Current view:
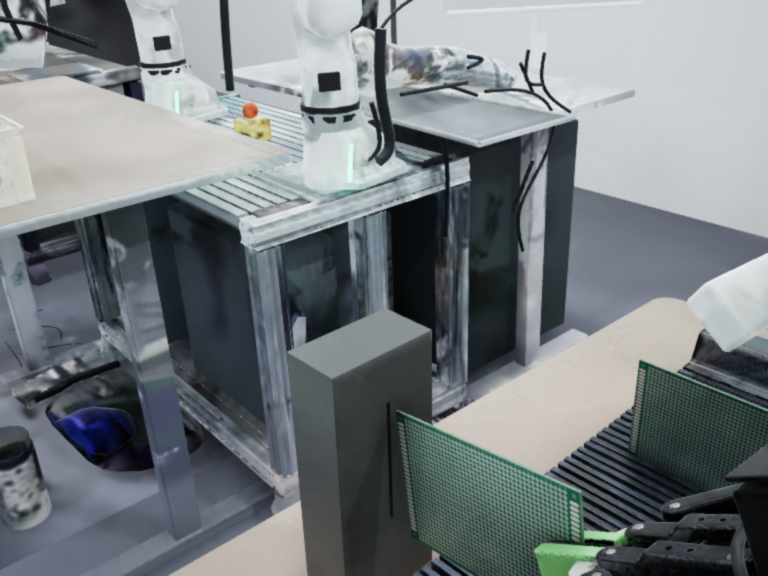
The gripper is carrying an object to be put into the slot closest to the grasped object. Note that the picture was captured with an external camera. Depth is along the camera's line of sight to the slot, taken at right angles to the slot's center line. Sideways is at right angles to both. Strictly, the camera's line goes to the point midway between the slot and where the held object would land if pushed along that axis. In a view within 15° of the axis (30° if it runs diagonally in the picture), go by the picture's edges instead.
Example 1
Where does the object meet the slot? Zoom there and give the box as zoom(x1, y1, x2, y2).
zoom(350, 266, 660, 576)
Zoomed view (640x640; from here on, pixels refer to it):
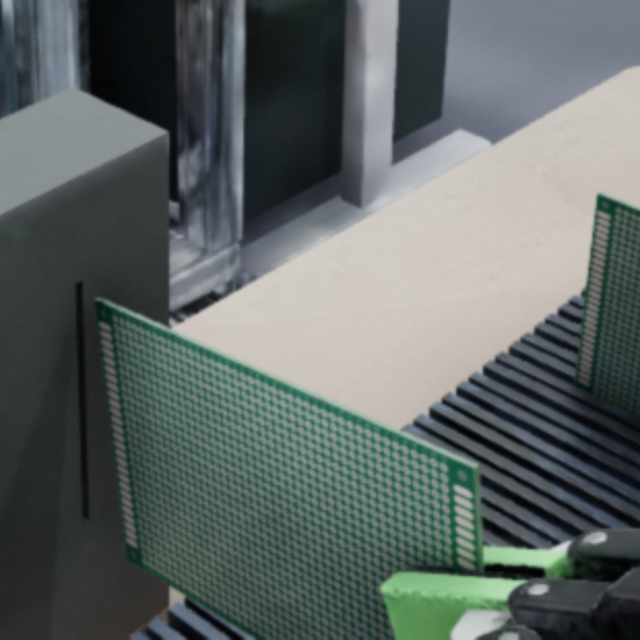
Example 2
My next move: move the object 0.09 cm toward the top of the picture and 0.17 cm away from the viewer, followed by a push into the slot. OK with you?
No. That move goes the wrong way. Swing the object's back end 4° toward the bottom of the picture and 8° away from the viewer, pivoting on its leading end. Shift the object 0.09 cm toward the top of the picture and 0.17 cm toward the viewer. Then guide it straight in.
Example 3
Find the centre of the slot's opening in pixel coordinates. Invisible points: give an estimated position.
(82, 407)
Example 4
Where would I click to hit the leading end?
(112, 431)
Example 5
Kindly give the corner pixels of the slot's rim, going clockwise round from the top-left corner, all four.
(75, 284), (82, 280), (89, 520), (82, 525)
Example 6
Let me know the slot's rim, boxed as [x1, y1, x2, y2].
[75, 280, 89, 525]
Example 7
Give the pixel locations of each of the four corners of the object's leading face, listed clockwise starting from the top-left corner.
(93, 298), (98, 296), (130, 556), (126, 559)
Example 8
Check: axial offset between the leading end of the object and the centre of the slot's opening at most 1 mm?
no
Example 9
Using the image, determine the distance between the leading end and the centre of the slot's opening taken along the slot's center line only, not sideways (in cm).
1.14 cm
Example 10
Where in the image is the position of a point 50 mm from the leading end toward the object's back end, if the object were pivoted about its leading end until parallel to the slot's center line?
(254, 524)
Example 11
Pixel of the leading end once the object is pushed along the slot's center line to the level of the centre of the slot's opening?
(83, 412)
